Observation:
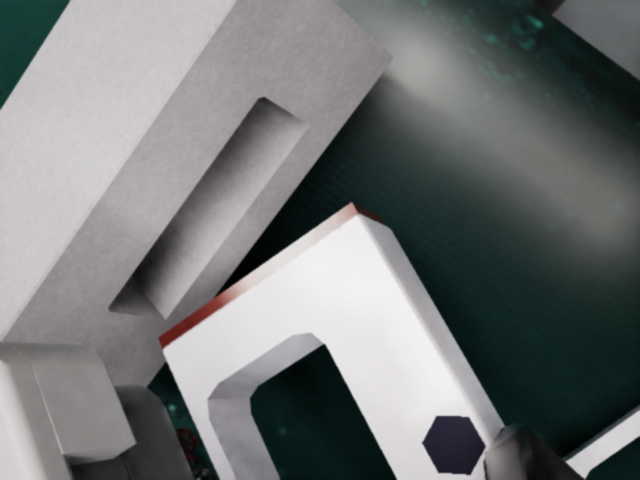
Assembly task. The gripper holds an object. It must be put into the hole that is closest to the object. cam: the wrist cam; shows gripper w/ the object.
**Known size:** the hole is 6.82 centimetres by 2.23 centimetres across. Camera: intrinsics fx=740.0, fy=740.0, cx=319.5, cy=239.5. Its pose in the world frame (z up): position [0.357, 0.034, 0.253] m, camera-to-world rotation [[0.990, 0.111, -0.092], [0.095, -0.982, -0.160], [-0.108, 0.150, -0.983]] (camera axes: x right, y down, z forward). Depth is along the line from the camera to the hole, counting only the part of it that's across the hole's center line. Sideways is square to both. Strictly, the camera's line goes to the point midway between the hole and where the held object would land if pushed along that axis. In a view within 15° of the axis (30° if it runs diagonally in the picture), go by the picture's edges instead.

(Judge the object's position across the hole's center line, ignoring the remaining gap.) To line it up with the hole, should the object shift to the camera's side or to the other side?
the camera's side
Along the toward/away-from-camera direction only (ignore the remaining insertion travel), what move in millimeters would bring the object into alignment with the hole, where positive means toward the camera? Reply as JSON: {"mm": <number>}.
{"mm": 15}
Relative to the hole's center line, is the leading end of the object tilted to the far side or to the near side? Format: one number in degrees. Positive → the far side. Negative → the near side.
-11
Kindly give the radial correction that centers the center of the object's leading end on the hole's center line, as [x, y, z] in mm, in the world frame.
[-4.5, 7.7, 12.5]
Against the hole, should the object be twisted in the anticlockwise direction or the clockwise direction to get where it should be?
anticlockwise
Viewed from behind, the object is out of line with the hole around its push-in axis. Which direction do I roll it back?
Counterclockwise
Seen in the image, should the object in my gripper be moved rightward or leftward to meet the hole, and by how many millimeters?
Leftward, 1 mm
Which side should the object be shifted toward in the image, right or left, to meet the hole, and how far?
Left, 1 mm
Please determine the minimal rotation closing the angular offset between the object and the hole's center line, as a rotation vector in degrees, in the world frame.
[-11, 0, 15]
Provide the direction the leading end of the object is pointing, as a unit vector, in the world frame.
[-0.56, 0.71, -0.43]
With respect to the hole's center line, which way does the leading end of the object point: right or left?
Right
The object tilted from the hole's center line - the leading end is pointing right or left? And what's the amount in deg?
15 deg right
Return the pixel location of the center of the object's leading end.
(268, 277)
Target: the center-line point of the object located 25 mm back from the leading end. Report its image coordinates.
(309, 359)
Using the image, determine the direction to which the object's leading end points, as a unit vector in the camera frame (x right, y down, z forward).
[-0.44, -0.82, 0.36]
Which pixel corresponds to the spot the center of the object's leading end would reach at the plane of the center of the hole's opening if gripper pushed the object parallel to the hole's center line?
(234, 240)
